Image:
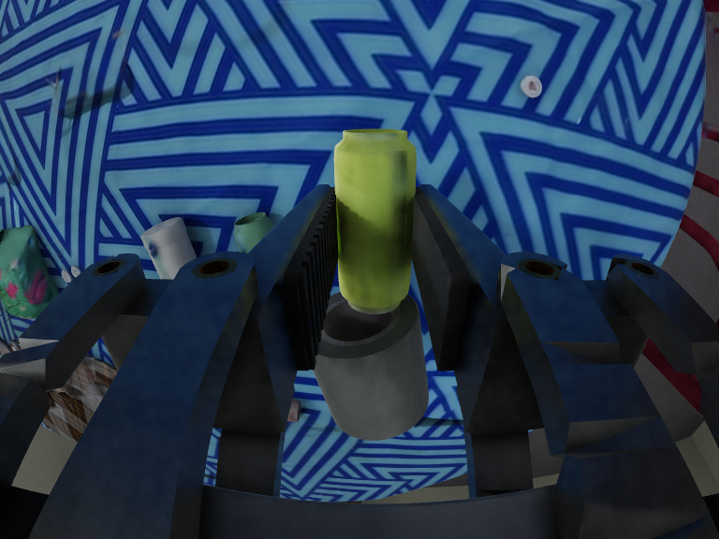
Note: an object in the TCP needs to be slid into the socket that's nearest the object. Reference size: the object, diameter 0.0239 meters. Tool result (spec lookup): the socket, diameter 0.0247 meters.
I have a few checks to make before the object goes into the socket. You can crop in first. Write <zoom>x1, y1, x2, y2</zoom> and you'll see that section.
<zoom>240, 100, 530, 390</zoom>
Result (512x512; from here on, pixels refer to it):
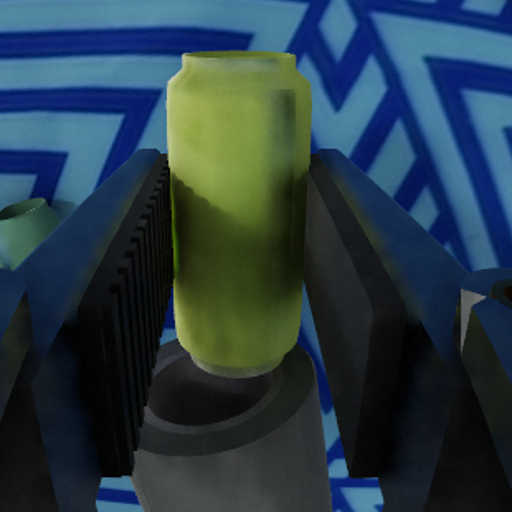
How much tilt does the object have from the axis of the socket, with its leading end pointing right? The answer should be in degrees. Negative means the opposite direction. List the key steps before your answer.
Leading end at (237, 351)
50 mm back along its center line: (239, 90)
If it were straight, that would be at (181, 96)
The difference has a component of 57.5 px right
At about 6.1 px/mm, that's 57.5 / 6.1 = 9.4 mm
Its rear end leans asin(9.4 / 50) = 11° that way, so its leading end points left
Answer: -11
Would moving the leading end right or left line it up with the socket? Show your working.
Leading end at (237, 351), socket at (208, 383)
Gap along the axis ≈ 2.7 mm
Pushed straight in, it lands at (239, 362)
Its miss has a component of 35.3 px right
Scale that way ≈ 5.13 px/mm
Offset = 35.3 / 5.13 = 6.9 mm
Answer: left
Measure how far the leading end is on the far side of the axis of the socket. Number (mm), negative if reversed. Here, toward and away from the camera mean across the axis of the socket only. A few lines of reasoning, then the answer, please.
Leading end at (237, 351), socket at (208, 383)
Gap along the axis ≈ 2.7 mm
Pushed straight in, it lands at (239, 362)
Its miss has a component of 13.4 px farther from the camera
Scale that way ≈ 2.88 px/mm
Offset = 13.4 / 2.88 = 4.7 mm
Answer: 4.7
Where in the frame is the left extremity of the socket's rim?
(145, 397)
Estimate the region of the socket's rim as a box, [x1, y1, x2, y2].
[146, 347, 272, 425]
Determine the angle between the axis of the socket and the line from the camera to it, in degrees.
55
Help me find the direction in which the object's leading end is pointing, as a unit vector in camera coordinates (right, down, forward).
[0.01, 0.89, 0.47]
